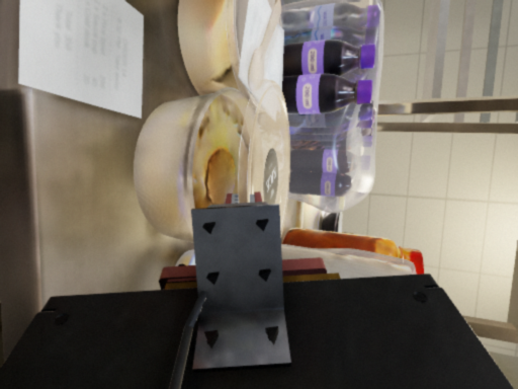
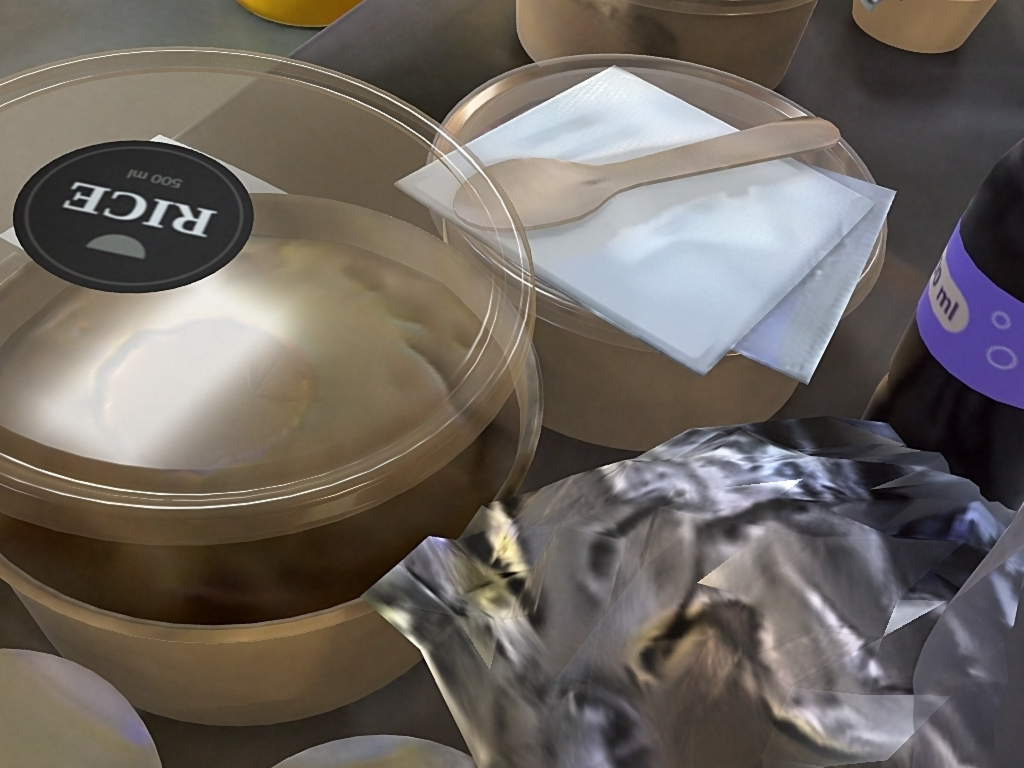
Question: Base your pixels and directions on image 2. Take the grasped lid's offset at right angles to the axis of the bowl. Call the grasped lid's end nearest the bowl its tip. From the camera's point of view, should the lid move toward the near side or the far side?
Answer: Toward the near side.

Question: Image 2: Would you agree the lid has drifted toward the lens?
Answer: No

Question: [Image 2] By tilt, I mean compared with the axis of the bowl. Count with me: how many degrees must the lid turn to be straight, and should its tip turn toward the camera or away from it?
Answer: 3 degrees, toward the camera.

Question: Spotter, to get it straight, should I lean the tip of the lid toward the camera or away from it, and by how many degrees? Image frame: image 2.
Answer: Toward the camera, 3°

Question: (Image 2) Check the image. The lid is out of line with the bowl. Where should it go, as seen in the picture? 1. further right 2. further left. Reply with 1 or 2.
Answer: 1

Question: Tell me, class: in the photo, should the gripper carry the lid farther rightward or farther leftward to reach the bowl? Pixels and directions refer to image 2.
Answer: It should carry it farther rightward.

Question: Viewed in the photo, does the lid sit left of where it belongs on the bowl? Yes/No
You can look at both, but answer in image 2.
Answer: Yes

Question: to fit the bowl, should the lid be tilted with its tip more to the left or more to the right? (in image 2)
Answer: right
